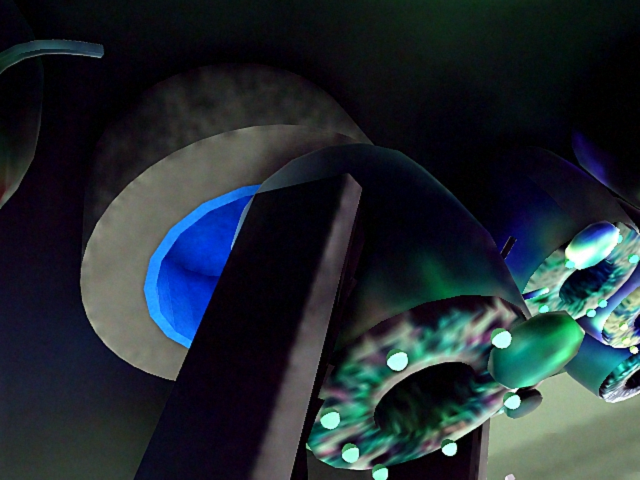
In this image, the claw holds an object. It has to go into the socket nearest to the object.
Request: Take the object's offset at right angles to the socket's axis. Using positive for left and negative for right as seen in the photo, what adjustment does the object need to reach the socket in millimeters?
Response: +20.2 mm
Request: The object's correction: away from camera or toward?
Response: Away from the camera.
